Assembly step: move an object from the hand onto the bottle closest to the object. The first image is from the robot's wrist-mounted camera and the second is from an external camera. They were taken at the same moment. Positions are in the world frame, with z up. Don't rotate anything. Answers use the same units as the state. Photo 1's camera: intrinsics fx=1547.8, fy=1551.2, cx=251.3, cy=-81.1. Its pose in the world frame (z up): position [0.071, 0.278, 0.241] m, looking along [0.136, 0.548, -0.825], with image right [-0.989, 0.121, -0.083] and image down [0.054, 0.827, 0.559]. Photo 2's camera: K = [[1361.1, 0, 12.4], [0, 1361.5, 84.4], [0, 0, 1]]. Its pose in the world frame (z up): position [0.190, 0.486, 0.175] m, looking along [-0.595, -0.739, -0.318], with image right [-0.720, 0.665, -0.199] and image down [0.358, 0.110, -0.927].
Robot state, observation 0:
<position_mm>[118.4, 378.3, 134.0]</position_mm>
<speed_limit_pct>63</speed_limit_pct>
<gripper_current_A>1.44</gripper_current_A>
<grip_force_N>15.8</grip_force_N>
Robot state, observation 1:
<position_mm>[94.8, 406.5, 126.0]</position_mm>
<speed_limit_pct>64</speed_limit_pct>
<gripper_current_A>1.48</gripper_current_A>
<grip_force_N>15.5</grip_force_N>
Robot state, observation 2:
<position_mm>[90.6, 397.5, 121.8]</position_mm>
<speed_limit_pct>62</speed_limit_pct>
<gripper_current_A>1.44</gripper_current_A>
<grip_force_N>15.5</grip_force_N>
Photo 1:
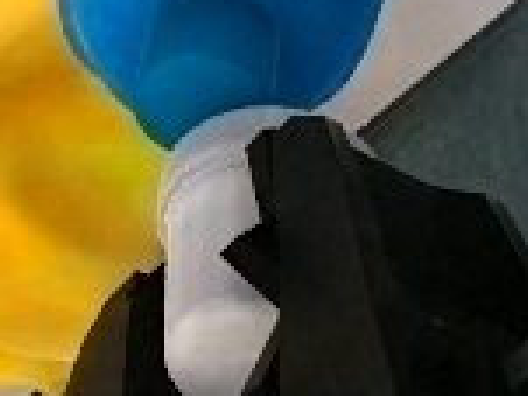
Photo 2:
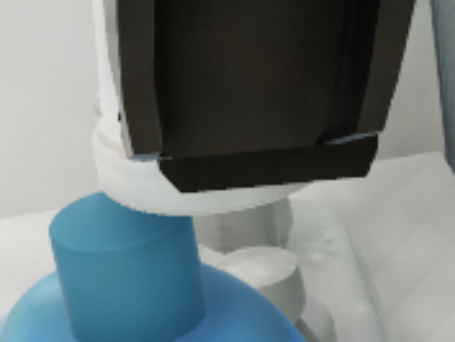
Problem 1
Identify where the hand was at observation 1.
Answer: [94.8, 406.5, 126.0]
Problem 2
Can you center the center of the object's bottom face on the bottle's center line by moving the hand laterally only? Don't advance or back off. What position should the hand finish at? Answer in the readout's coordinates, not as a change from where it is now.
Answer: [97.9, 389.0, 121.8]
